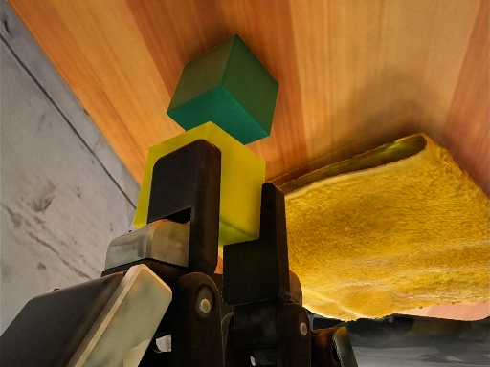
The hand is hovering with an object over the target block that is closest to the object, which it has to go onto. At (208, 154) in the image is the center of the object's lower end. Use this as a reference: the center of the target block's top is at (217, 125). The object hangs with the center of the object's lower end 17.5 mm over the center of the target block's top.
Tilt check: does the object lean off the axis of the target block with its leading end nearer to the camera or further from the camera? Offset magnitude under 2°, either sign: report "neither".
nearer

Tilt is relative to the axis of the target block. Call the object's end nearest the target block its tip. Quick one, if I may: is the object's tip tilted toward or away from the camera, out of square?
Toward

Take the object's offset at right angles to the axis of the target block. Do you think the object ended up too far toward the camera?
Yes

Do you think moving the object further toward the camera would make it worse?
Yes

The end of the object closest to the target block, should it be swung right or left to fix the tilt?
It should be swung right.

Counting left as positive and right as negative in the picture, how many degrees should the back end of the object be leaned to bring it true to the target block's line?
8°
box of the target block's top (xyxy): [164, 85, 271, 157]
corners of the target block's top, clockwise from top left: (164, 113), (221, 85), (271, 136), (214, 157)
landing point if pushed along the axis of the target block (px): (218, 117)
